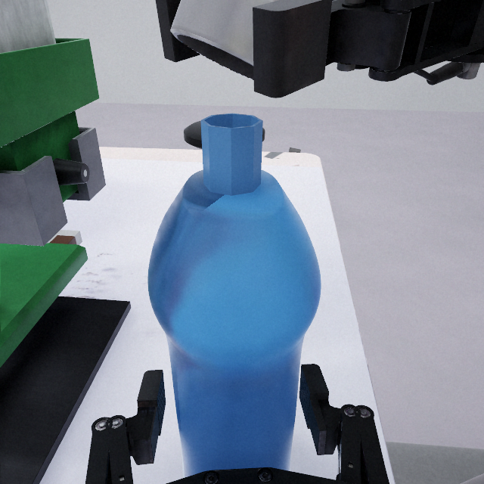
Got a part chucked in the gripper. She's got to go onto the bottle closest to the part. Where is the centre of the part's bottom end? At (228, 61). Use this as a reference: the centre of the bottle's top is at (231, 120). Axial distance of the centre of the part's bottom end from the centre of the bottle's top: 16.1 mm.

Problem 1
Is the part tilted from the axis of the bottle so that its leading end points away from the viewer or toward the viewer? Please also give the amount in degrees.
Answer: Toward, 14°
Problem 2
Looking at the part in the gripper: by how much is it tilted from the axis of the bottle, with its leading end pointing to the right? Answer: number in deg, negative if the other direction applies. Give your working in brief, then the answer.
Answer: Leading end at (228, 61)
10 mm back along its center line: (243, 24)
If it were straight, that would be at (227, 19)
The difference has a component of 15.5 px to the right
At about 3.81 px/mm, that's 15.5 / 3.81 = 4.1 mm
Its top leans asin(4.1 / 10) = 24° that way, so its leading end points to the left
=> -24
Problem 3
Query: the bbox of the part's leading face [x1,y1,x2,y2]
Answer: [169, 30, 284, 88]
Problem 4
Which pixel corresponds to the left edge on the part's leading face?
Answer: (170, 33)
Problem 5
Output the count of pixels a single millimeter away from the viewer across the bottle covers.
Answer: 0.8
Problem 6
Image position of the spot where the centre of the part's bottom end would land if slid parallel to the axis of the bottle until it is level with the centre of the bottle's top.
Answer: (228, 121)
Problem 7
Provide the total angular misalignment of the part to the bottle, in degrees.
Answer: 28°
